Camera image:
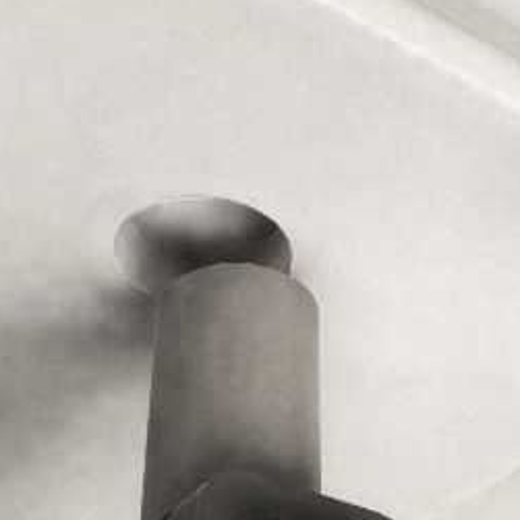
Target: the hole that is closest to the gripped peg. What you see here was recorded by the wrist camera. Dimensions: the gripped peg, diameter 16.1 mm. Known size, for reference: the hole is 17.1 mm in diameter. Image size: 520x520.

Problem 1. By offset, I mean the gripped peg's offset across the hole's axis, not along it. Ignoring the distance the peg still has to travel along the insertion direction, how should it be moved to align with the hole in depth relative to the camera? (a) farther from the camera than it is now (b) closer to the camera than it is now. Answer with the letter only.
b

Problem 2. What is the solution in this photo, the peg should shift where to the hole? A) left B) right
A
